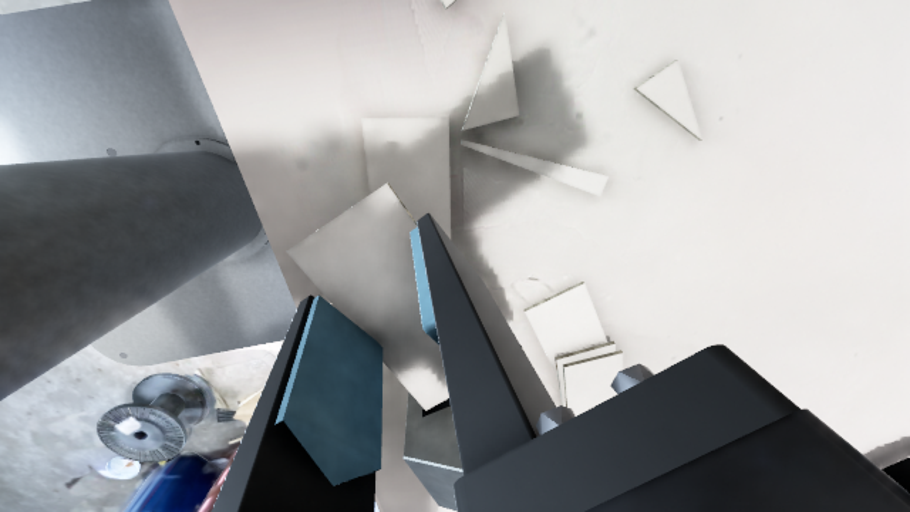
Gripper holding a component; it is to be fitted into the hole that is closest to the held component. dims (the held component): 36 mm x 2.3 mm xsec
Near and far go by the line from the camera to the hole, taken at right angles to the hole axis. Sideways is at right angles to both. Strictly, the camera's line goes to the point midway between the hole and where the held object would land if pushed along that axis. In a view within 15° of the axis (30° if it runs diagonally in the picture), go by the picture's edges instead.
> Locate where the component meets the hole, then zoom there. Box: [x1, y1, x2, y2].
[200, 92, 620, 512]
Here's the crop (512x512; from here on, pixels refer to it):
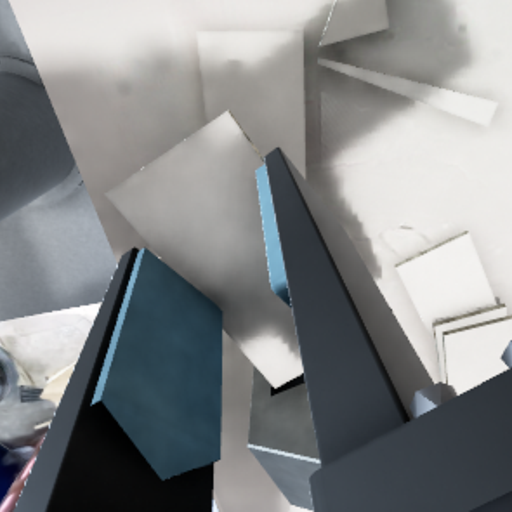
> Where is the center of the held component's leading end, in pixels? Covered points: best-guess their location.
(326, 357)
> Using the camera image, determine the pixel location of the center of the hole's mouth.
(325, 369)
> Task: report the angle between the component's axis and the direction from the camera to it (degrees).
54°
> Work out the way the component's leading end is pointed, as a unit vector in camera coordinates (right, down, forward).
[0.54, 0.79, 0.30]
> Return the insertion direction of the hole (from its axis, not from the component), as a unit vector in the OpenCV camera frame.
[0.41, 0.84, 0.36]
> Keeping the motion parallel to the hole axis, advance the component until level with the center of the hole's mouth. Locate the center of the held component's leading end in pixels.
(335, 373)
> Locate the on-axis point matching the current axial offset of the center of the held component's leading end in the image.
(316, 353)
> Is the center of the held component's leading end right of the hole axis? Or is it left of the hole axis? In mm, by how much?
right, 2.1 mm
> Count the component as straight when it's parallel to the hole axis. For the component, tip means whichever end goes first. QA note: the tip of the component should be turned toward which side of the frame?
Left
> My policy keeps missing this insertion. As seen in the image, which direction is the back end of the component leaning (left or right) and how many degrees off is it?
Left, 7 degrees
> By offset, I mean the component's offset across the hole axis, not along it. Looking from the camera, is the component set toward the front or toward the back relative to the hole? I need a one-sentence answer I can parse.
It is set toward the front.
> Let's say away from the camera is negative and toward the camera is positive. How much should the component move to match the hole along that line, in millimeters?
-3.6 mm
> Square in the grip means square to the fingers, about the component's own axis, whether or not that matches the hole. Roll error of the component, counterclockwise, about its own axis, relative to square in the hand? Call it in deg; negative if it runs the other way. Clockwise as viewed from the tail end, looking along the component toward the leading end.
1
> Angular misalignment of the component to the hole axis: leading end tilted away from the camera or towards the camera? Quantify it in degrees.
towards, 5°
